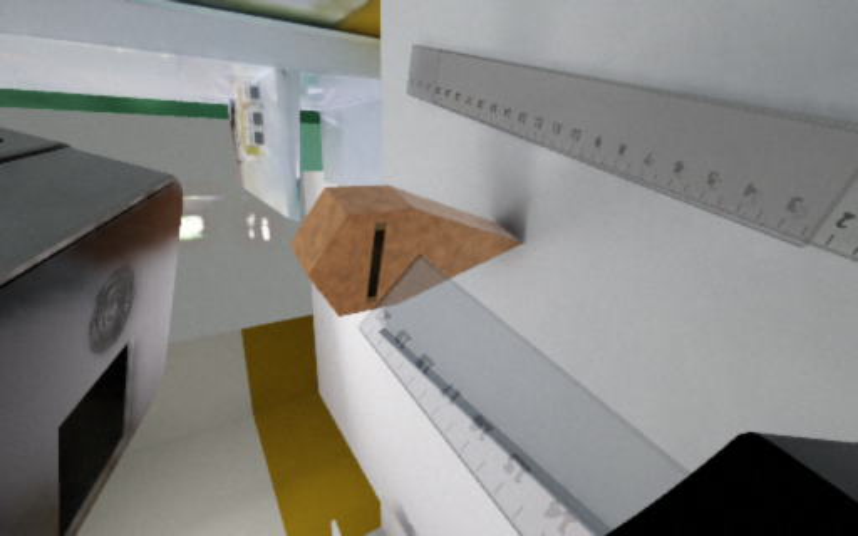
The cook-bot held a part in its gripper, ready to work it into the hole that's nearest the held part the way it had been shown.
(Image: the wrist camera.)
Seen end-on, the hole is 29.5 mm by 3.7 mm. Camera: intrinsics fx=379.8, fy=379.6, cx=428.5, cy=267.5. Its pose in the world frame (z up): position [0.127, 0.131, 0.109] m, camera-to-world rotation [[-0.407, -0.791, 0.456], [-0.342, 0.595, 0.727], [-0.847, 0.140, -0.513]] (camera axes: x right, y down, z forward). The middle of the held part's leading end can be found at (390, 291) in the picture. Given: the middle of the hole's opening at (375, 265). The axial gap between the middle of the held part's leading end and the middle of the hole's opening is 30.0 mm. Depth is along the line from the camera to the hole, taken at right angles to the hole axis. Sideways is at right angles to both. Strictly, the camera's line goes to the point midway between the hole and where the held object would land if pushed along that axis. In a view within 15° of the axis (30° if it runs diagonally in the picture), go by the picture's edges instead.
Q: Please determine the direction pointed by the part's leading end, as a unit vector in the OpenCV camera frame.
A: [-0.58, -0.48, 0.66]
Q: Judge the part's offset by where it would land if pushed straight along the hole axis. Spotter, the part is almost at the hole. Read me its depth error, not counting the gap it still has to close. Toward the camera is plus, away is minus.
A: +15.6 mm
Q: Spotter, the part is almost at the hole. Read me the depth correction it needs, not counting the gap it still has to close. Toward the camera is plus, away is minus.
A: -15.6 mm
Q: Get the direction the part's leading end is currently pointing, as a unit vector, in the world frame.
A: [0.92, 0.39, 0.09]
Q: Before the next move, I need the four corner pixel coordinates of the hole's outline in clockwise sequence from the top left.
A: (375, 230), (385, 229), (376, 296), (367, 297)
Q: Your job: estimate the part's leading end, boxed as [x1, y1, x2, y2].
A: [356, 252, 422, 328]
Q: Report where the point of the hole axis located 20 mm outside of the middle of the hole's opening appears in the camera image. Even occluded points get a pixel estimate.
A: (400, 297)
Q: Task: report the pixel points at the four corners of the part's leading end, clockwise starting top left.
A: (419, 252), (422, 255), (360, 328), (356, 326)
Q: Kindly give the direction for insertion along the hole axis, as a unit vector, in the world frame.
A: [0.94, 0.35, 0.00]
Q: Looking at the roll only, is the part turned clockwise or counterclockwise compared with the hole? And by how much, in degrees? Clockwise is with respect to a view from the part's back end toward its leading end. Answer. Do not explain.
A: clockwise, 41°
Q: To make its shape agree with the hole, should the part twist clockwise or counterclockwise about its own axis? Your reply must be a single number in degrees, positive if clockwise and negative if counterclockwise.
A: -41
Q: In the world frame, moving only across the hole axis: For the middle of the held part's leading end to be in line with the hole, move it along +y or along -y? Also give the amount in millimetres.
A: +y, 11.2 mm
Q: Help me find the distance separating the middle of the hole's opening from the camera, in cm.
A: 14.1 cm
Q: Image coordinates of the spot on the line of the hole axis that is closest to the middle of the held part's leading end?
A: (414, 315)
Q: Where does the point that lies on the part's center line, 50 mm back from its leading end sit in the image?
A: (519, 422)
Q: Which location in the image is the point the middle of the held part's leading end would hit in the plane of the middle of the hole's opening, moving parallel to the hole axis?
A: (351, 239)
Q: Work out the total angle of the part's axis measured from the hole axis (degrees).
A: 6°
